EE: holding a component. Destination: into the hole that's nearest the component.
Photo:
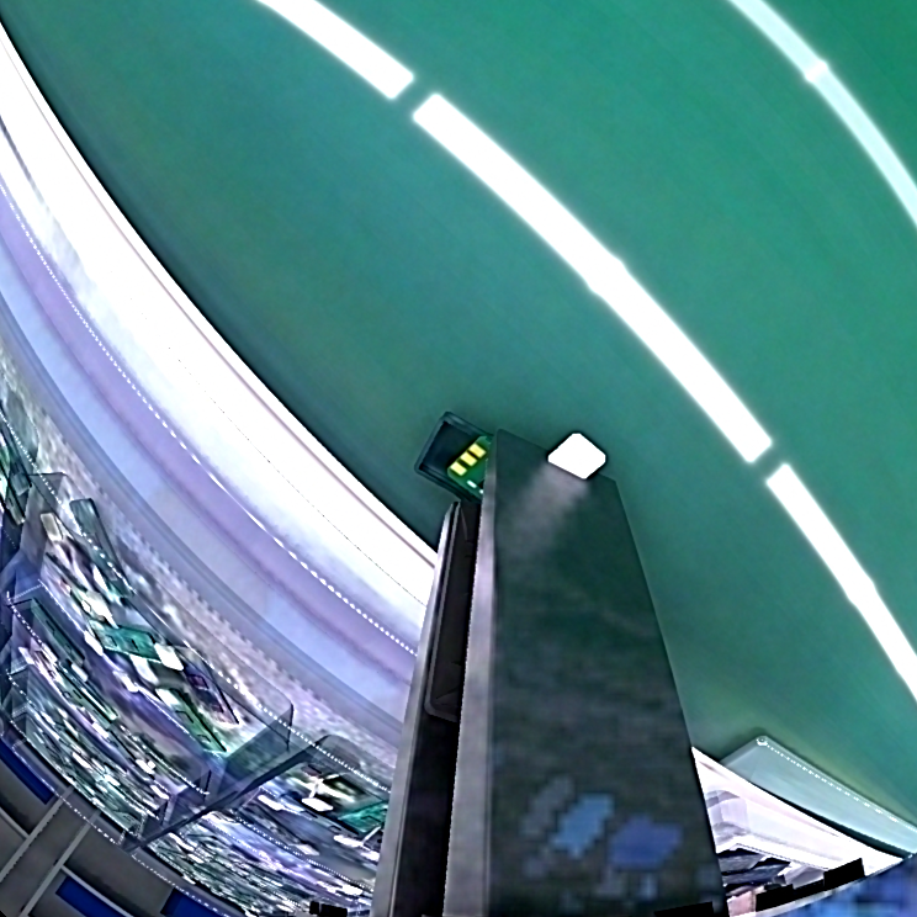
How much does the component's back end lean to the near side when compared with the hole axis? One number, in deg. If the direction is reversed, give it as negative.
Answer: -14
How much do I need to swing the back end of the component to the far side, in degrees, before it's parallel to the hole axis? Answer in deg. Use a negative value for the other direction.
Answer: -14
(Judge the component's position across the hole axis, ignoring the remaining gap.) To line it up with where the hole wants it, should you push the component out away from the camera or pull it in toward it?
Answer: Push out
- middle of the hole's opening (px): [492, 479]
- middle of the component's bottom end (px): [522, 496]
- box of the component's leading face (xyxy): [446, 433, 595, 548]
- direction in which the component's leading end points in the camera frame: [0.09, -0.45, 0.89]
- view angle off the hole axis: 23°
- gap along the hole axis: 13.8 mm
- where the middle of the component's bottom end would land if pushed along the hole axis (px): [525, 470]
